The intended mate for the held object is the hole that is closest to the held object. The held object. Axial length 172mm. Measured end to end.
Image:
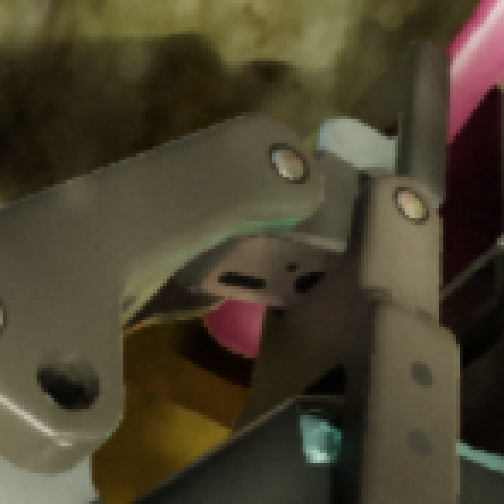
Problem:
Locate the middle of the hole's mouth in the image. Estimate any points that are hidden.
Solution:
(219, 356)
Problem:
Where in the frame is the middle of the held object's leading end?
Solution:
(226, 348)
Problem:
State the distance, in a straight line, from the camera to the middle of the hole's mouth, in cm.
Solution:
19.1 cm
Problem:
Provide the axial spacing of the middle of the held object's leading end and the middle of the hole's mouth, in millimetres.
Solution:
2.3
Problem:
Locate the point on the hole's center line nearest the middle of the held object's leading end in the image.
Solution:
(225, 348)
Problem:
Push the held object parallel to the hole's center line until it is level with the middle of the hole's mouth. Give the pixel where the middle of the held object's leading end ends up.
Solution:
(220, 355)
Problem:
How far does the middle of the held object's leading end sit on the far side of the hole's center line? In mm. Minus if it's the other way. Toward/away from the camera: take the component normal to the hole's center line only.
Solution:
0.4
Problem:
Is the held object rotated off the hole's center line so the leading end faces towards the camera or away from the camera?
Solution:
Towards
